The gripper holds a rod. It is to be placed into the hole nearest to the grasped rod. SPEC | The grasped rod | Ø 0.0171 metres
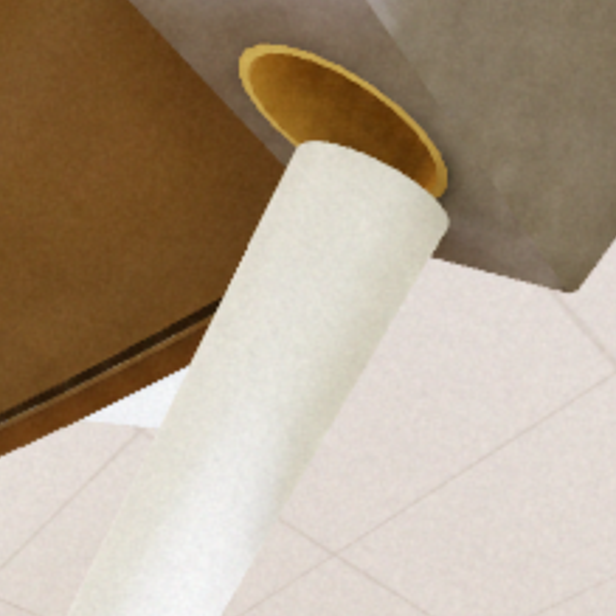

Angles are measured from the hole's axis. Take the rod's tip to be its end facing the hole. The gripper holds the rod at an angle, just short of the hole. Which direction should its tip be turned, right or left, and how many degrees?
Right, 3 degrees
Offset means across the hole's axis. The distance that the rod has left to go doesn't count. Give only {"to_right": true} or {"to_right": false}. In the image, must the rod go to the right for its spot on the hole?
{"to_right": false}
